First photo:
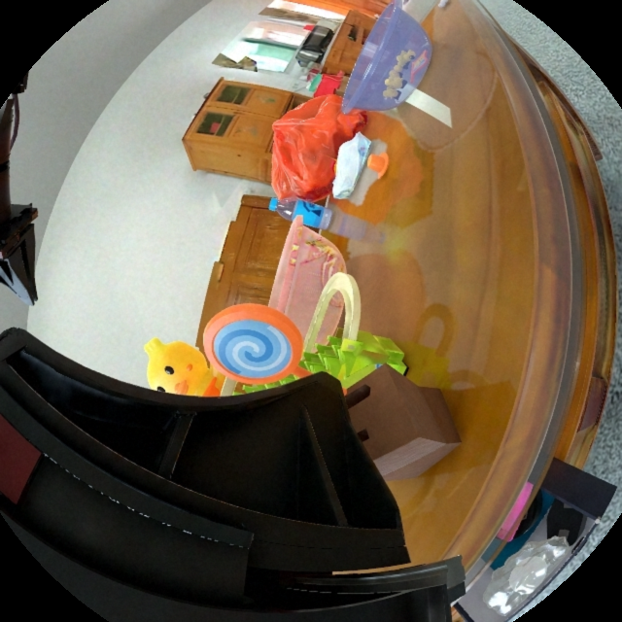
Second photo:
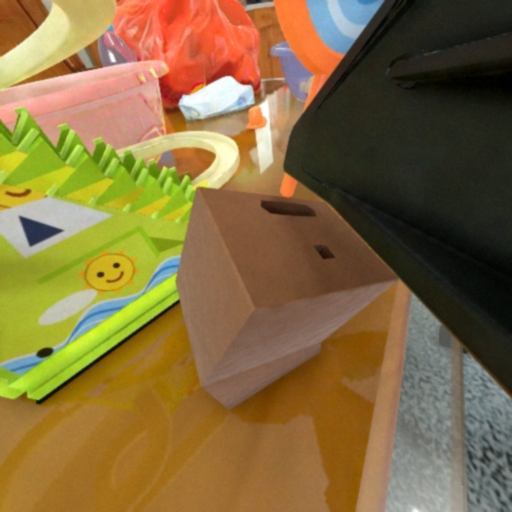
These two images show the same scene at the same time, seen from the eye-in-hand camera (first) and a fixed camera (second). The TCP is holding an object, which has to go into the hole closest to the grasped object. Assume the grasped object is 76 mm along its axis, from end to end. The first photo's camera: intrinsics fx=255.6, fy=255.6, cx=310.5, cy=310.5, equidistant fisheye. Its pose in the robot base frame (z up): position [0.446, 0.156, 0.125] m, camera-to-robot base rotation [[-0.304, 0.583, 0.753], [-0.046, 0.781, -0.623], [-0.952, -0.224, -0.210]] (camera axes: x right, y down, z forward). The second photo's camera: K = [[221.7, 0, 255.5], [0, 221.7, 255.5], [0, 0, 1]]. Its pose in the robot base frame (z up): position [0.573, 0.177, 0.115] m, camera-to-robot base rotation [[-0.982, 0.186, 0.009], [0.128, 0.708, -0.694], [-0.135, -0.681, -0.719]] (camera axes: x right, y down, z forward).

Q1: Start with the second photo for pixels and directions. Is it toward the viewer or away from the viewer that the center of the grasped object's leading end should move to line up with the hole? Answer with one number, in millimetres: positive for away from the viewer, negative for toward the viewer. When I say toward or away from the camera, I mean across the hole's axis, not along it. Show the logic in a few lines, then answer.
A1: The second photo: leading end at x=285, y=196, hole at x=290, y=208
The first photo: leading end at x=345, y=393, hole at x=351, y=399
Let g be the gap along the axis, d the offset away from the second photo's camera, and s the offset to the right in the second photo
s ≈ -3.6 mm
In the second photo it looks 2.9 mm out along the axis: 0.91 g + 0.41 d + 0.01 s = 2.9
In the first photo it looks -1.9 mm across the axis (down is positive): -1.0 d - 0.06 s = -1.9
Solving: g = 2.3 mm, d = 2.1 mm
=> -2.1
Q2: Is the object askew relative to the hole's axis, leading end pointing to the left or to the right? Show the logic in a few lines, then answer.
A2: Leading end at x=285, y=196
30 mm back along its center line: x=318, y=91
If it were straight, that would be at x=336, y=98
The difference has a component of 20.0 px to the left
At about 3.78 px/mm, that's 20.0 / 3.78 = 5.3 mm
Its tail end leans asin(5.3 / 30) = 10° that way, so its leading end points to the right
=> Right
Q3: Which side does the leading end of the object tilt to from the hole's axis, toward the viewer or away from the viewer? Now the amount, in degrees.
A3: Toward, 1 degree
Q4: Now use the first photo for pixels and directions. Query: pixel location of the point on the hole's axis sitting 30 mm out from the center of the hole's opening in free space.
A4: x=311, y=382
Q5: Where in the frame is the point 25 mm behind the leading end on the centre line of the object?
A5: x=307, y=375
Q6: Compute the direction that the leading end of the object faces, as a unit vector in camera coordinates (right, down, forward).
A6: [0.77, 0.49, 0.40]
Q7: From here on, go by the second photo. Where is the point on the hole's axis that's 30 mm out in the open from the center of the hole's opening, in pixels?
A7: x=343, y=115
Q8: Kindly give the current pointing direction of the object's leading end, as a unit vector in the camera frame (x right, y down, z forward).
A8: [-0.21, 0.77, 0.60]
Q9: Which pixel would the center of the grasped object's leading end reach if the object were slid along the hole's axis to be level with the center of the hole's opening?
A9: x=282, y=201
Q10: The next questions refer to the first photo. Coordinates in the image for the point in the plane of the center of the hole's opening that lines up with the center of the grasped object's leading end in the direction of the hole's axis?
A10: x=347, y=394
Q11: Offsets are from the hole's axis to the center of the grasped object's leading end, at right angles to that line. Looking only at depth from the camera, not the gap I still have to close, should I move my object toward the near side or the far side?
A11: Toward the near side.
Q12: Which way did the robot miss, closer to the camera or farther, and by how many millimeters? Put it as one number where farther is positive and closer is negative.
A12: +3.7 mm
